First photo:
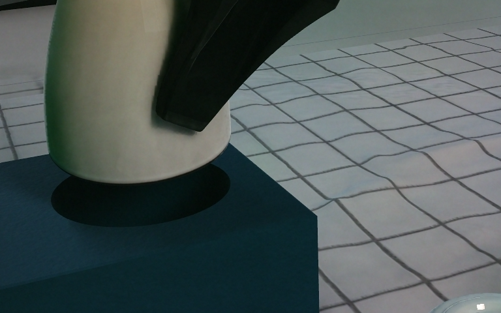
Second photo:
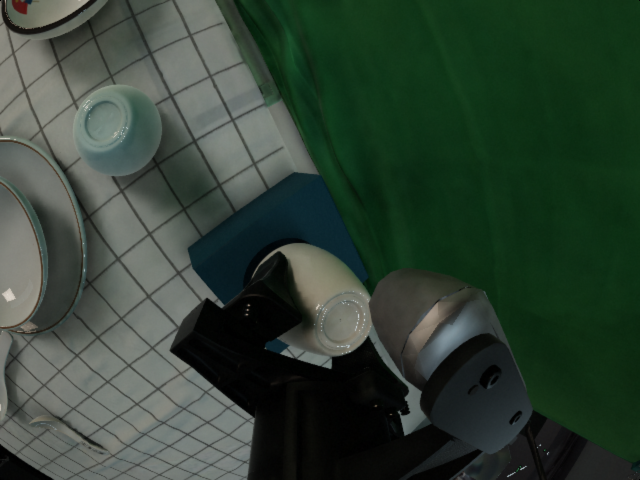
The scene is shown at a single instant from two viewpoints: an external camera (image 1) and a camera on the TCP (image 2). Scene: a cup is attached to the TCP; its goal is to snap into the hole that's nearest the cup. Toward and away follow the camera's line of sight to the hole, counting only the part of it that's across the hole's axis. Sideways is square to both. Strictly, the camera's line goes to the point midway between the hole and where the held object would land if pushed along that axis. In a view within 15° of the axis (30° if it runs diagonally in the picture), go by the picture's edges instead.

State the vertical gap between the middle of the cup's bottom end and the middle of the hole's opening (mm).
24.0 mm
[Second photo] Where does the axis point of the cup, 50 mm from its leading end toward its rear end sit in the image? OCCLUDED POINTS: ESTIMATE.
[324, 309]
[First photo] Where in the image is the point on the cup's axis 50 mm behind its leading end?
[131, 26]
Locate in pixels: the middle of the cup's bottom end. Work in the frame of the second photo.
[295, 289]
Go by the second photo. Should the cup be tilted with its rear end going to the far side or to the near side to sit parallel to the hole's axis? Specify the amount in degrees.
Far side, 11°
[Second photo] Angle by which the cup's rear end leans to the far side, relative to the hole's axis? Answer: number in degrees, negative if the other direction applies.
-11
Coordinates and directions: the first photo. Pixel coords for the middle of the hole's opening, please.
[141, 187]
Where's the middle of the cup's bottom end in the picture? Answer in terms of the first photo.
[140, 137]
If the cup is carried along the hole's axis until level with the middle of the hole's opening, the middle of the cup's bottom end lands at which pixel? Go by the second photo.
[283, 278]
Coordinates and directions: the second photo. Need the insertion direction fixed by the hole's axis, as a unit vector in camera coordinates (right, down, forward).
[-0.51, -0.26, 0.82]
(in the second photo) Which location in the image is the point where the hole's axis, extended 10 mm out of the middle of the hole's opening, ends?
[290, 284]
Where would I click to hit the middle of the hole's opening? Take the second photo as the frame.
[285, 280]
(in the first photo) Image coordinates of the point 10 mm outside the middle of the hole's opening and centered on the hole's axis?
[139, 166]
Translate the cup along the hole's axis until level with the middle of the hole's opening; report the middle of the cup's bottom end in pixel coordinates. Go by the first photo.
[145, 190]
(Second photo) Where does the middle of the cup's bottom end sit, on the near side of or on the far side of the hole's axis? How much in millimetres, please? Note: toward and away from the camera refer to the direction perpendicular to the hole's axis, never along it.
Near side, 3.2 mm
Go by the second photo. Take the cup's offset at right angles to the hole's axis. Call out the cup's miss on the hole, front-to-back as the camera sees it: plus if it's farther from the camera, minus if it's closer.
-3.2 mm
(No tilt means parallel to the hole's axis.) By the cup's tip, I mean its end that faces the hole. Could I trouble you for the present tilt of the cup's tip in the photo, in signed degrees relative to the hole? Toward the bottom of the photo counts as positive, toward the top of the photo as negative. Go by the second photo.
+4°
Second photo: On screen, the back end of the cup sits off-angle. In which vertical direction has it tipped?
Up
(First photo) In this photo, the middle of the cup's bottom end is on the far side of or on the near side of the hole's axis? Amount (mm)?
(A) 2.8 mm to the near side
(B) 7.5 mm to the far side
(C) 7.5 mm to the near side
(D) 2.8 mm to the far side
A
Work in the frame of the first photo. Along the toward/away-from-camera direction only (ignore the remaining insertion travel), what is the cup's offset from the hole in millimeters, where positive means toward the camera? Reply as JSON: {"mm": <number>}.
{"mm": 2.8}
